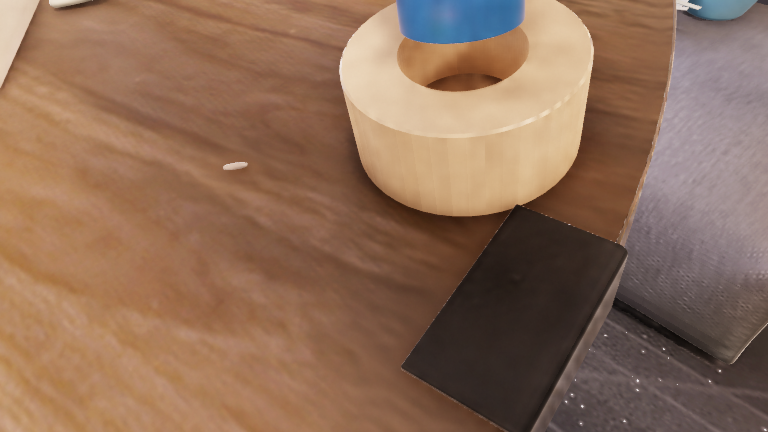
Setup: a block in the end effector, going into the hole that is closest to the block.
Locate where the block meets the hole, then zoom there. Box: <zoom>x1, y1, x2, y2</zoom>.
<zoom>350, 0, 580, 230</zoom>
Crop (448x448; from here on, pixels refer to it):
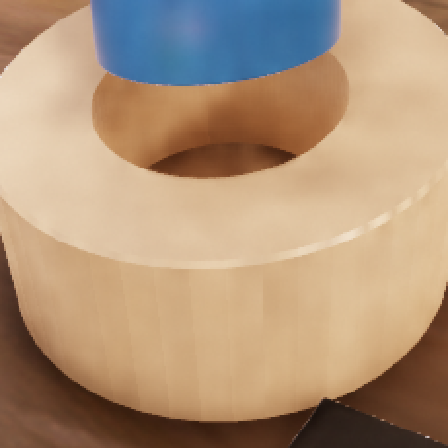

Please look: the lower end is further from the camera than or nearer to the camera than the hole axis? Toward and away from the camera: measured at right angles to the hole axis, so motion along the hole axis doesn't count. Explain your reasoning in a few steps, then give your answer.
Lower end at [216, 42], hole at [217, 95]
Gap along the axis ≈ 6.4 mm
Pushed straight in, it lands at [218, 87]
Its miss has a component of 8.0 px further from the camera
Scale that way ≈ 4.72 px/mm
Offset = 8.0 / 4.72 = 1.7 mm
Answer: further

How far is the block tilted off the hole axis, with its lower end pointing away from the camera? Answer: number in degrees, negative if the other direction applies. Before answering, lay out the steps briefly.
If it were straight, the block would be seen about 57° from end-on
It's seen about 72° from end-on
Its upper end leans 72 - 57 = 15° further from the camera, so its lower end points nearer to the camera
Answer: -15
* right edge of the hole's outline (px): [348, 83]
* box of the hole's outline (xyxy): [91, 24, 349, 178]
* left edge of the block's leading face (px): [96, 55]
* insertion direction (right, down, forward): [0.15, 0.63, 0.77]
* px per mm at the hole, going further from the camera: 4.8
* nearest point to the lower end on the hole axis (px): [215, 51]
